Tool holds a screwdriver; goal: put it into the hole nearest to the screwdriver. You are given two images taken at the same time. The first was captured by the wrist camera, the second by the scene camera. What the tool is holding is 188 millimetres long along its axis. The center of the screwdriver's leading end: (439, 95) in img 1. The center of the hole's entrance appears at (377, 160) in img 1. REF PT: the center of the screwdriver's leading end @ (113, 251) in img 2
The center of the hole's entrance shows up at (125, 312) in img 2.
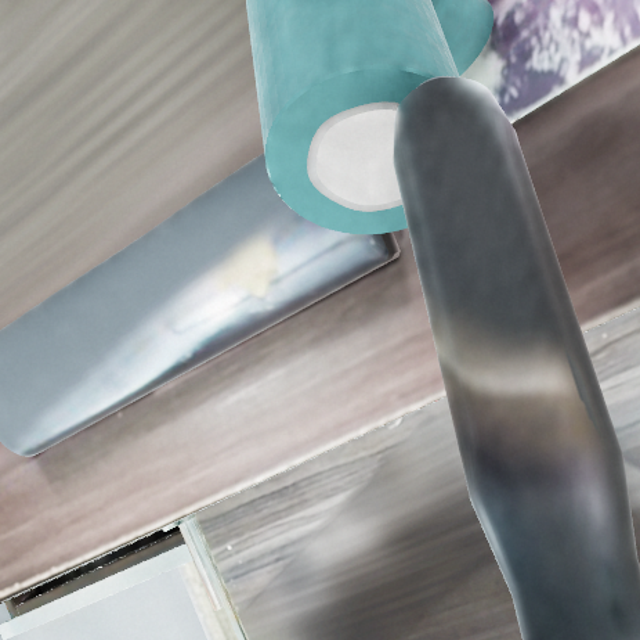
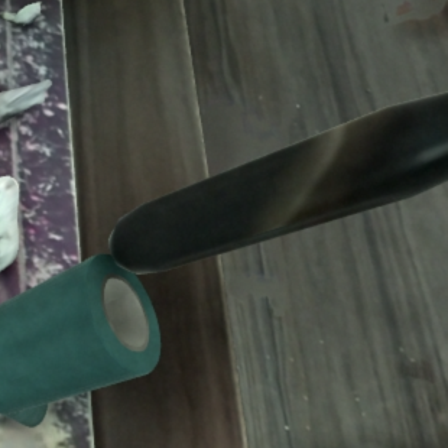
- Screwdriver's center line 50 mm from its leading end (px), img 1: (518, 375)
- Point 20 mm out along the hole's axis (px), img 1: (398, 244)
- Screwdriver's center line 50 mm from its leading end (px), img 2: (319, 180)
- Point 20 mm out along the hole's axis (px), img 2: (193, 285)
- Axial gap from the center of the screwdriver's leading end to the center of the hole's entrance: 2.6 mm
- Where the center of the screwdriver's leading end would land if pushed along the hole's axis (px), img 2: (106, 255)
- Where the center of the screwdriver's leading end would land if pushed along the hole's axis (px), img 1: (436, 85)
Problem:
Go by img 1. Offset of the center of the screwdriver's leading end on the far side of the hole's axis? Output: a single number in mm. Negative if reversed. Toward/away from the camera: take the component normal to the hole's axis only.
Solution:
-11.7
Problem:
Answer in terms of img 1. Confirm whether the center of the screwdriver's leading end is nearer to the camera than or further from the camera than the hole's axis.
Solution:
Nearer
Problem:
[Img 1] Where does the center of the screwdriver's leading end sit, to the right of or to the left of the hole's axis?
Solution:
Right
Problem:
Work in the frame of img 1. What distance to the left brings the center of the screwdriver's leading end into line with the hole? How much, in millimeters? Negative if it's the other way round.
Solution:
12.8
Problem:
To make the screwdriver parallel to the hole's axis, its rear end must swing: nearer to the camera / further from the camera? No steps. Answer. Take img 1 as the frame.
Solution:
Nearer
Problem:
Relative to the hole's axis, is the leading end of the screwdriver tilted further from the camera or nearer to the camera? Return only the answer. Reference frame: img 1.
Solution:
Nearer
